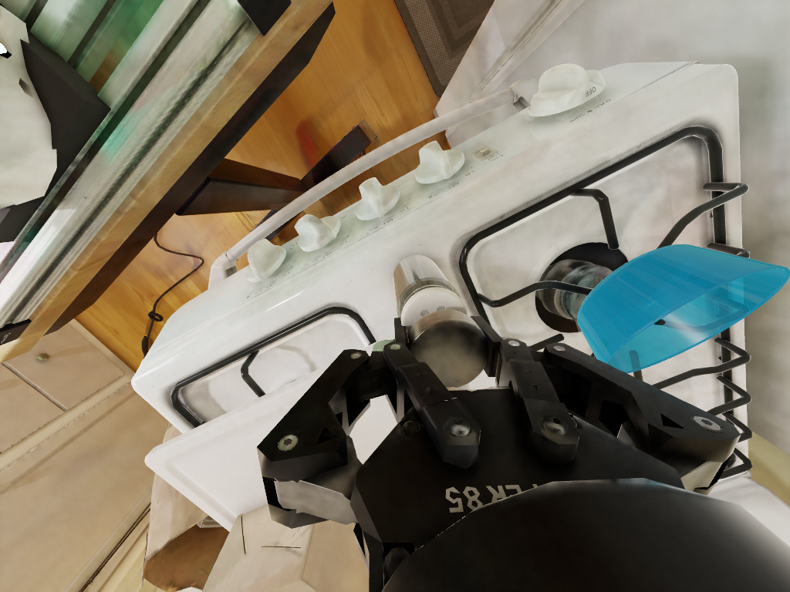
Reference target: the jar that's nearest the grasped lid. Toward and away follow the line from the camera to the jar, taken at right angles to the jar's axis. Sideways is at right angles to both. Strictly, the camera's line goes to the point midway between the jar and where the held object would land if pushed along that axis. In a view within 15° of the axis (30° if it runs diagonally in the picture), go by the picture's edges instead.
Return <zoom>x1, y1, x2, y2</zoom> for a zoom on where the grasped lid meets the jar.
<zoom>340, 260, 500, 420</zoom>
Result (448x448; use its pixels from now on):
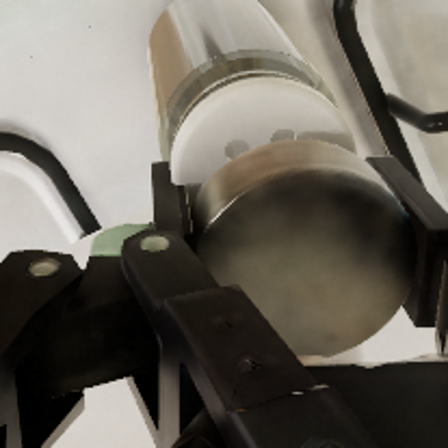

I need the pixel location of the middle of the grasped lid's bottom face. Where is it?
(289, 233)

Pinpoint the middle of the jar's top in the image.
(265, 173)

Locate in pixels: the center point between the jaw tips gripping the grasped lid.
(269, 193)

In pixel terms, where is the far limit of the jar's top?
(296, 247)

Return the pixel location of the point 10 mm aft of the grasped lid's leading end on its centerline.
(300, 260)

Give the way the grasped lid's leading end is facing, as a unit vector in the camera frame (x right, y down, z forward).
[-0.05, -0.35, 0.94]

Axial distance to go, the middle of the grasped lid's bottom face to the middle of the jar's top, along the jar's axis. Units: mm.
6 mm

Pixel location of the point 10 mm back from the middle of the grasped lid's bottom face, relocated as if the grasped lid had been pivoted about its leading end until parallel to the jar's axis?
(300, 260)

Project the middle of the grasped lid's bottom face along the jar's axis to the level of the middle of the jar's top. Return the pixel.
(283, 220)

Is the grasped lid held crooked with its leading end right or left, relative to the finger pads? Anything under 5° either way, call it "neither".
neither

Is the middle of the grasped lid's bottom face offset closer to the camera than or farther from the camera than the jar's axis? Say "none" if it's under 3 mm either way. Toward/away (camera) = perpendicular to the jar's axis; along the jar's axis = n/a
farther

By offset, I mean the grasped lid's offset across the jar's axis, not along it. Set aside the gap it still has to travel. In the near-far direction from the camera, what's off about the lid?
It's too far from the camera.
